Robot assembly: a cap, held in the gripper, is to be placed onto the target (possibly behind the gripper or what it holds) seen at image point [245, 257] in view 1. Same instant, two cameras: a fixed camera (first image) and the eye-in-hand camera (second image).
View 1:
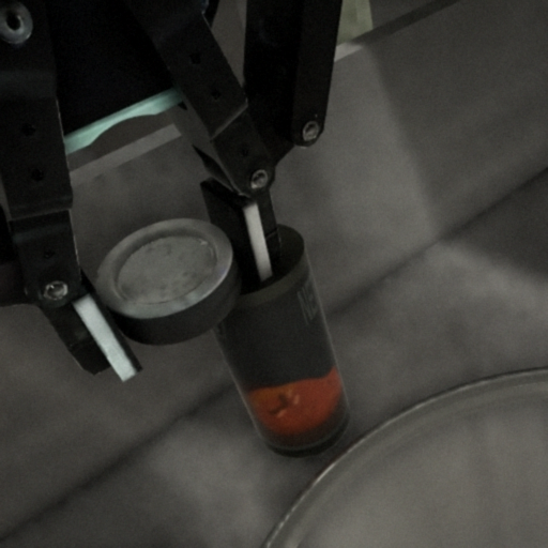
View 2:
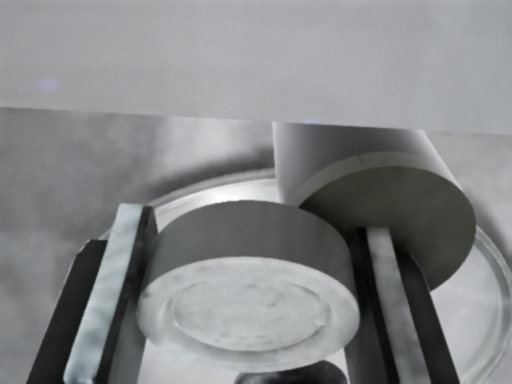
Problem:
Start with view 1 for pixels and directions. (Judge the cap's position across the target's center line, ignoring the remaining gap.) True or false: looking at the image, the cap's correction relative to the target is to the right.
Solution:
True

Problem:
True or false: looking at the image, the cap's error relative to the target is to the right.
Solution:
False

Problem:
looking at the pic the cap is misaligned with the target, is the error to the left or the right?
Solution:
to the left

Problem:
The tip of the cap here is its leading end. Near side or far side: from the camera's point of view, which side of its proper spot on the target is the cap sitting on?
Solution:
Near side

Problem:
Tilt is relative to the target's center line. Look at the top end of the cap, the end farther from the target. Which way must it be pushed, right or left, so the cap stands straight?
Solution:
Left

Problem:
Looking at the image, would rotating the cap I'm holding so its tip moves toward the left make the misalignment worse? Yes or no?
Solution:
Yes

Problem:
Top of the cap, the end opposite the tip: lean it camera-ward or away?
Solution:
Away

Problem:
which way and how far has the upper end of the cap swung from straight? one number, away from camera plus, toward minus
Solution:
-9°
